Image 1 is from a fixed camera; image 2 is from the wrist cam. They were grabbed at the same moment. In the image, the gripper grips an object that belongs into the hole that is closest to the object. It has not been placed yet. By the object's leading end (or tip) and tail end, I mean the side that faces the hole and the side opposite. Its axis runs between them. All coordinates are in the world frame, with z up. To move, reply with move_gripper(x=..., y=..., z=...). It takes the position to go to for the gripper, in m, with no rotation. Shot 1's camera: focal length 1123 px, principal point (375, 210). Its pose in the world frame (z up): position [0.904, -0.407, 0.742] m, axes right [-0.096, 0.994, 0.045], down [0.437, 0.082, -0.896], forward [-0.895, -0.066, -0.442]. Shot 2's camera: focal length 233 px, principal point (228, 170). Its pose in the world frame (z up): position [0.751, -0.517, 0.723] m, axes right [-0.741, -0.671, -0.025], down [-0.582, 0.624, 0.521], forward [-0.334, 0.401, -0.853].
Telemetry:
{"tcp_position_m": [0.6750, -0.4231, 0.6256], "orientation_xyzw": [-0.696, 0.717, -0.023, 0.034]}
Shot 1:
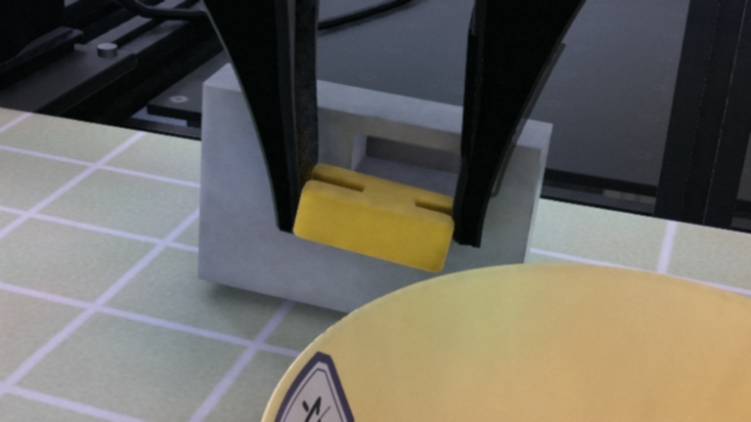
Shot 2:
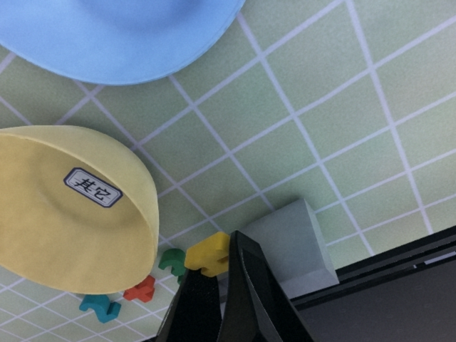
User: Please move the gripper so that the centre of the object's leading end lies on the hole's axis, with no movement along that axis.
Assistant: move_gripper(x=0.6759, y=-0.4178, z=0.6280)
